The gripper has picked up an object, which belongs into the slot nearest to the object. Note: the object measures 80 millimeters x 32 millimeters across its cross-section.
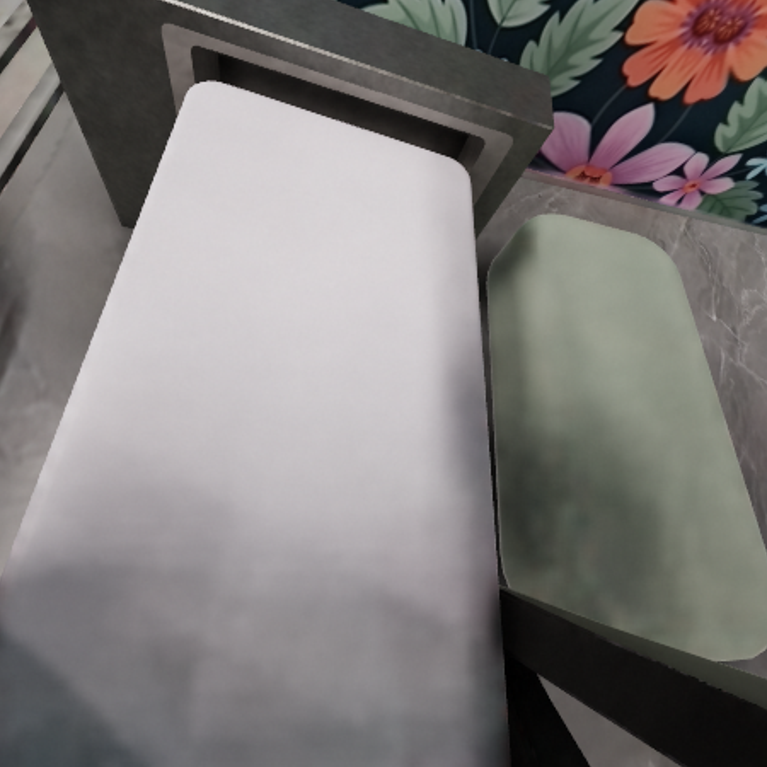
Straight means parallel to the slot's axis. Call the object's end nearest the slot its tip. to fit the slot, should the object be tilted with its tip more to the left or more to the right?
right
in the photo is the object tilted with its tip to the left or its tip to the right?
left
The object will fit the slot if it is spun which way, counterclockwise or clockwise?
counterclockwise
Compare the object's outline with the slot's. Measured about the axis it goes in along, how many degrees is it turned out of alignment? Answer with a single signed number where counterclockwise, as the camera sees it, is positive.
-4 degrees
